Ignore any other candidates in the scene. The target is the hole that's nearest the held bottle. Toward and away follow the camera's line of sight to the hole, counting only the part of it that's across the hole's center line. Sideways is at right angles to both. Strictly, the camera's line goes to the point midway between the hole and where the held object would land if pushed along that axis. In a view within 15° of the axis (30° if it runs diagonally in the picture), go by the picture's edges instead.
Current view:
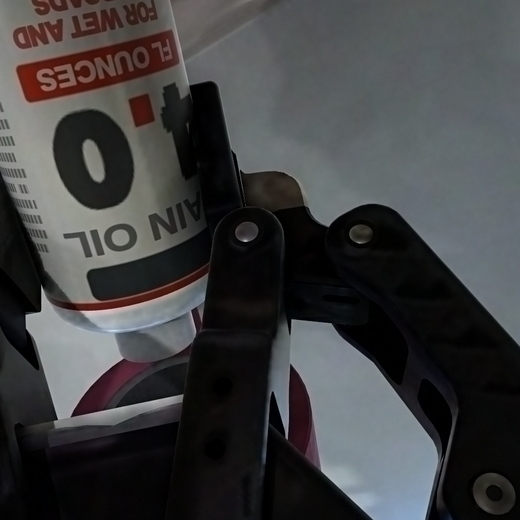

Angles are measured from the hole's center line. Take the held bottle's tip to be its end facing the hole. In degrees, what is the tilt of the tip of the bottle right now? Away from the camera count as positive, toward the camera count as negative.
-15°
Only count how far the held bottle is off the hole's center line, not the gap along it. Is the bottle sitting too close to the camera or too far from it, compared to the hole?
Too far
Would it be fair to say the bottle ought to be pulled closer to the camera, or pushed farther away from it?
pulled
